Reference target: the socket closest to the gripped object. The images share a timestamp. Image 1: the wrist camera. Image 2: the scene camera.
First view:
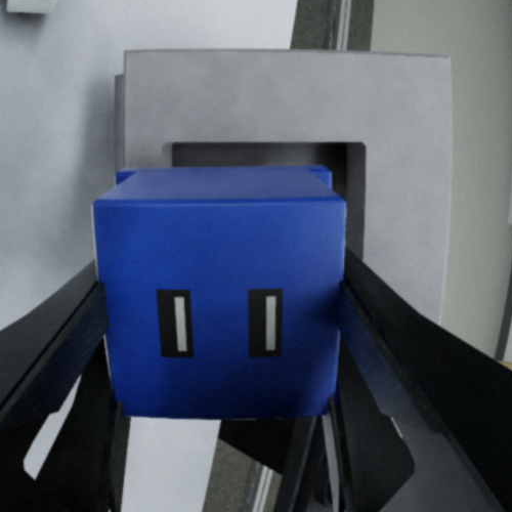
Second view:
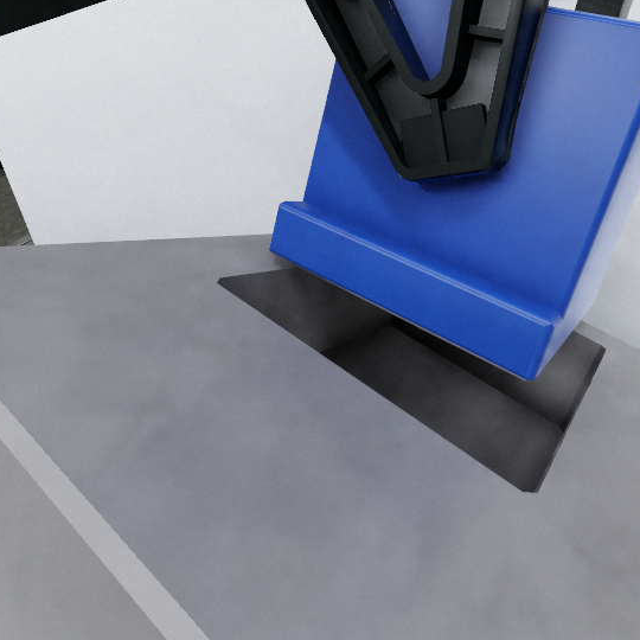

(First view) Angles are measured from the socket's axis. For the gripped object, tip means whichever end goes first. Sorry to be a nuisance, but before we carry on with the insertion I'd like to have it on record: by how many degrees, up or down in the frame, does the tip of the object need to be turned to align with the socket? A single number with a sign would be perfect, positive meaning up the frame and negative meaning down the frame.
-3°
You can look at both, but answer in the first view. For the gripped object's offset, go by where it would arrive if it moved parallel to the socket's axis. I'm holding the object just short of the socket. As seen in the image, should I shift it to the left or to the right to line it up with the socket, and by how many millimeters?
To the right, 11 mm
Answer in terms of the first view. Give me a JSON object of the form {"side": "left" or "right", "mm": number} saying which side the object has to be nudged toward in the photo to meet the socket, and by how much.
{"side": "right", "mm": 11}
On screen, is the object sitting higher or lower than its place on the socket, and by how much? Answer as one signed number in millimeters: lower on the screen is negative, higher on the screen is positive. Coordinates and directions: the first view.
-5 mm
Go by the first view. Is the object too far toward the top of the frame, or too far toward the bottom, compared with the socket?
Too far toward the bottom
